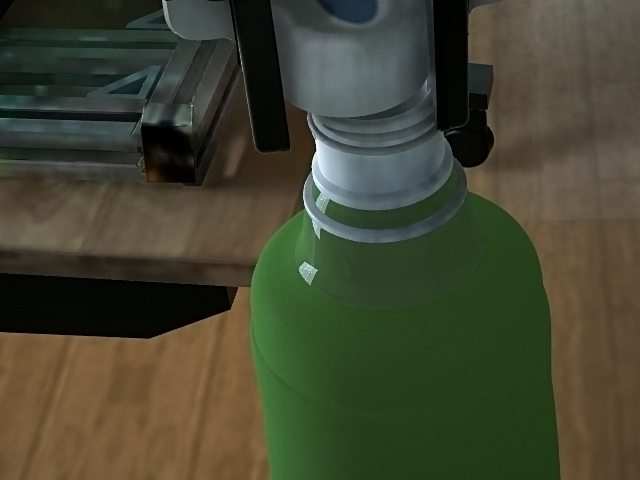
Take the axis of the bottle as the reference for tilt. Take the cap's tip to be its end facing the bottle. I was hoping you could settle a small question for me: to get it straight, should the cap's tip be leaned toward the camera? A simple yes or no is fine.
Yes
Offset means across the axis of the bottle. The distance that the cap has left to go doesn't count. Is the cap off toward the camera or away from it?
toward
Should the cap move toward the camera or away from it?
away
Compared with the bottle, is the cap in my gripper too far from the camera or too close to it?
It's too close to the camera.
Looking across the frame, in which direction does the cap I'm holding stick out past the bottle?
To the left.
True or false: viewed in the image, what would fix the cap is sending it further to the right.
True
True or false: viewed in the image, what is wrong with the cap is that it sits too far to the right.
False
